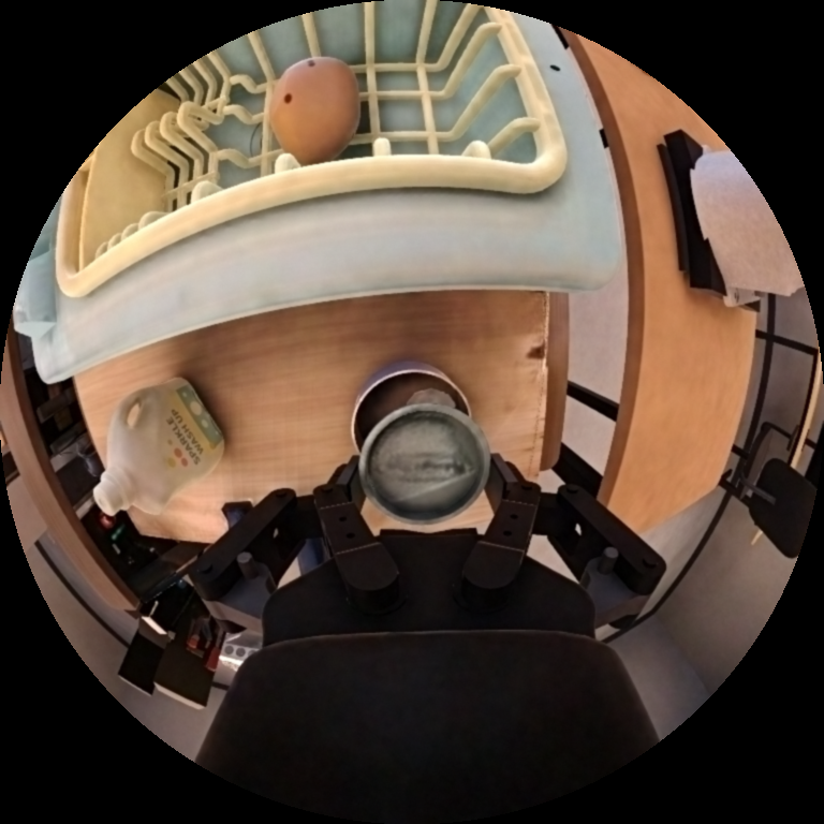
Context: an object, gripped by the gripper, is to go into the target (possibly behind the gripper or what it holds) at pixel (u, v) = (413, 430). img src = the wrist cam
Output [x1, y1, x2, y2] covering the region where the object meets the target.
[270, 310, 510, 550]
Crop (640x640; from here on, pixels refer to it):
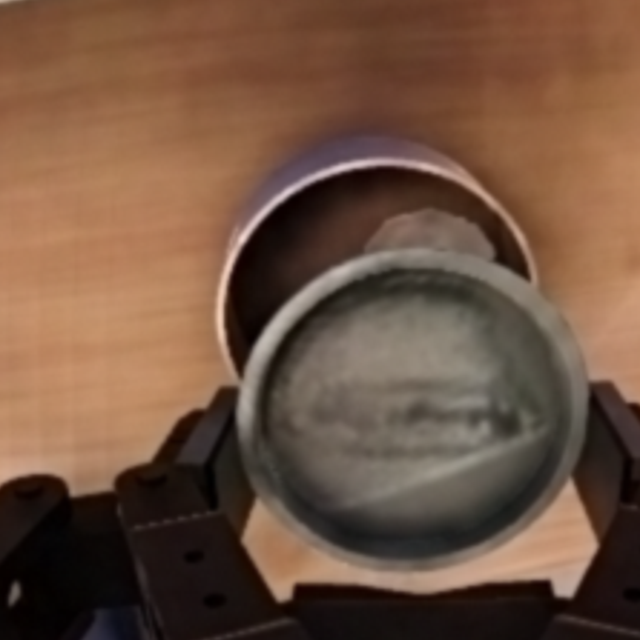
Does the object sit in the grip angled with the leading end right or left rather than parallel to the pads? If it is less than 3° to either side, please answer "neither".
left
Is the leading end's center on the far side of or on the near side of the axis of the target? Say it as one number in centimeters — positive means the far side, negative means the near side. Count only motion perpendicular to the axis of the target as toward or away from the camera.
1.70
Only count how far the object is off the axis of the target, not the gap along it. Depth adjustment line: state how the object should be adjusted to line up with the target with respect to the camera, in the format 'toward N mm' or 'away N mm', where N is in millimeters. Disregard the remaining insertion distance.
toward 17.0 mm
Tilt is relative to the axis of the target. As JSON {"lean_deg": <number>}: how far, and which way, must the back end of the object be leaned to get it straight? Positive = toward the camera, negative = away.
{"lean_deg": -8}
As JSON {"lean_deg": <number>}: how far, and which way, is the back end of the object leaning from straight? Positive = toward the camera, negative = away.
{"lean_deg": 8}
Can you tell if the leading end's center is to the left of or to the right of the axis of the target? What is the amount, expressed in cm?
right, 0.08 cm
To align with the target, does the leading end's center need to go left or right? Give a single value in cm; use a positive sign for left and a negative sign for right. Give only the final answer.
0.08
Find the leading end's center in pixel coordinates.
(412, 408)
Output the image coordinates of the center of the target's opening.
(381, 319)
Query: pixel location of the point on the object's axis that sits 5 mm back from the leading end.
(415, 419)
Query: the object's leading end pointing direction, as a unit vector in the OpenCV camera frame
[-0.08, -0.22, 0.97]
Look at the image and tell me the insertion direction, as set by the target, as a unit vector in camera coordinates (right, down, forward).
[-0.11, -0.34, 0.93]
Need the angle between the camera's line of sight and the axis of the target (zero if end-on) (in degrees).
25°
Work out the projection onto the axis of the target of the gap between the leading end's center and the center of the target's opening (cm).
0.63 cm
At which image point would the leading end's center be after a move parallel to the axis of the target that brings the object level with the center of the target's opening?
(407, 392)
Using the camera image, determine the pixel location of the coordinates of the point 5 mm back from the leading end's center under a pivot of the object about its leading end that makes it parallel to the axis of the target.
(416, 422)
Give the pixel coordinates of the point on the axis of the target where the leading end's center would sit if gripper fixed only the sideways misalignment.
(385, 333)
